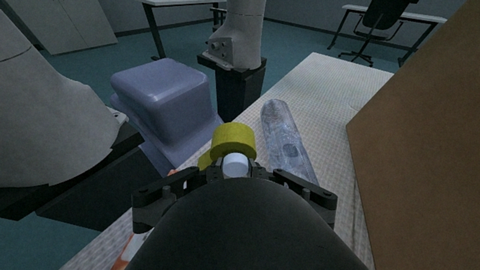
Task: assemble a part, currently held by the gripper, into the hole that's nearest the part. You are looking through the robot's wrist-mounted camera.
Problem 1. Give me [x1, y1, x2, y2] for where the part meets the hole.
[200, 100, 300, 200]
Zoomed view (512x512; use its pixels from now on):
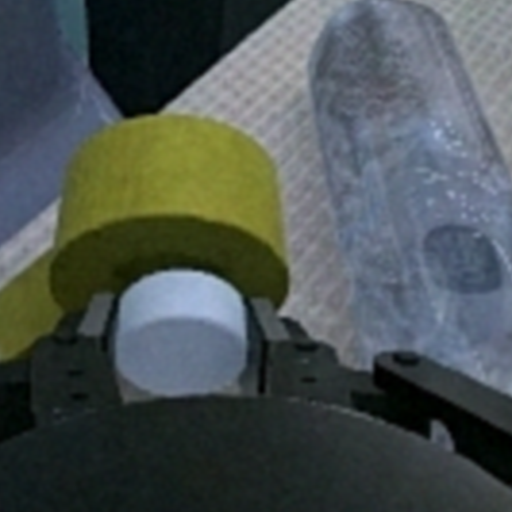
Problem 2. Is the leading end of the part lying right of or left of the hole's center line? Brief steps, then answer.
Leading end at (181,311), hole at (169,290)
Gap along the axis ≈ 7.4 mm
Pushed straight in, it lands at (181,286)
Its miss has a component of 11.6 px right
Scale that way ≈ 3.86 px/mm
Offset = 11.6 / 3.86 = 3.0 mm
So: right
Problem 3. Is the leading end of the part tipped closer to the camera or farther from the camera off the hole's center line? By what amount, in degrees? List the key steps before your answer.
If it were straight, the part would be seen about 58° from end-on
It's seen about 49° from end-on
Its tail end leans 58 - 49 = 9° closer to the camera, so its leading end points farther from the camera
So: farther, 9 degrees
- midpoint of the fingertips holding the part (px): (180,341)
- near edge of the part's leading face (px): (182,267)
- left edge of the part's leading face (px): (117,310)
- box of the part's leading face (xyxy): [117, 267, 244, 350]
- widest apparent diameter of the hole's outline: 127 px
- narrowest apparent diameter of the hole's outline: 70 px
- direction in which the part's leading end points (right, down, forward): [-0.02, -0.63, 0.78]
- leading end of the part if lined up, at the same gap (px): (169,314)
